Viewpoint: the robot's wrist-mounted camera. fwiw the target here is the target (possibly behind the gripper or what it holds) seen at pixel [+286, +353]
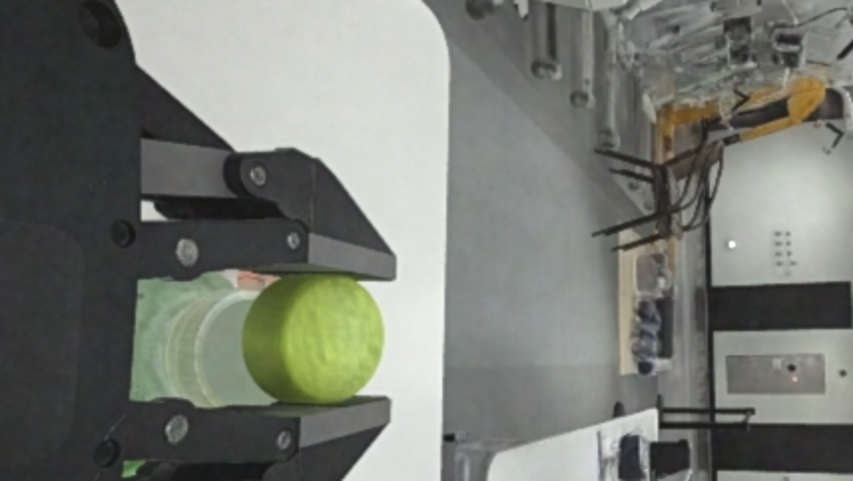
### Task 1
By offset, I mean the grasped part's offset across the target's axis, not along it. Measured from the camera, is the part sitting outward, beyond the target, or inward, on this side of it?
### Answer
Outward

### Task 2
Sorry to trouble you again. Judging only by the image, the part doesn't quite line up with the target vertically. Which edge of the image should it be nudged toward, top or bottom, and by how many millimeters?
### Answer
Bottom, 3.4 mm

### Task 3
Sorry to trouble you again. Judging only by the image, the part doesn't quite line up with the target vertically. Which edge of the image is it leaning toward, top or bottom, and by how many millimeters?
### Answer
Top, 3.4 mm

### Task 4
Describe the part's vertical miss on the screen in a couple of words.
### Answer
Too far up

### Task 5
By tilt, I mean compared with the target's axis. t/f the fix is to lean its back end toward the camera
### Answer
false
